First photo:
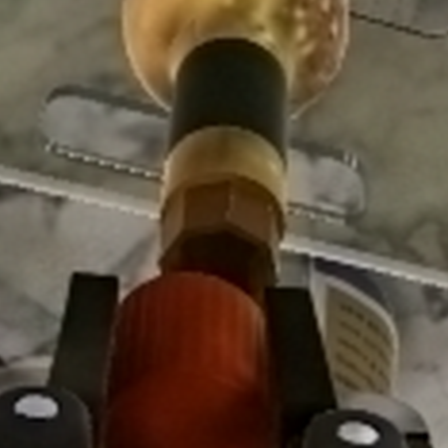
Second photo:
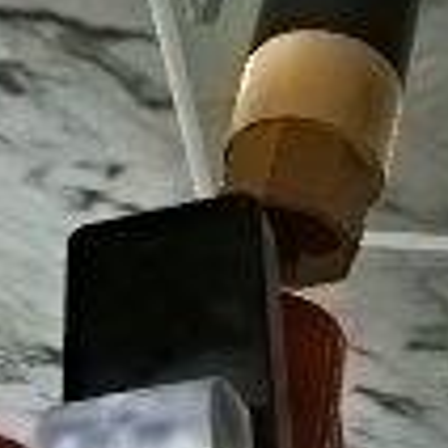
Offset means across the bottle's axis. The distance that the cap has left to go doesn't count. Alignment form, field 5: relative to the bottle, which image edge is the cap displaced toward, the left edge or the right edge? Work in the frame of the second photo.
Left edge
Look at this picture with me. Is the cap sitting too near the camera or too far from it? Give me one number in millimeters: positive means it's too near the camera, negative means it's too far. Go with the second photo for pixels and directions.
+3 mm
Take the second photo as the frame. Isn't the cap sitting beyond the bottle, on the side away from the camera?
No
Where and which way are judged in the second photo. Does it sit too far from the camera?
No.
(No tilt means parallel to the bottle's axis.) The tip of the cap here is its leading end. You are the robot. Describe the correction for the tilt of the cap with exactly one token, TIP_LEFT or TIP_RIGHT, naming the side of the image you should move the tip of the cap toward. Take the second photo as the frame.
TIP_RIGHT
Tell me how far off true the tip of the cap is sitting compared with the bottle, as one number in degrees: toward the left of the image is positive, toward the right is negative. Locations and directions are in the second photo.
8°
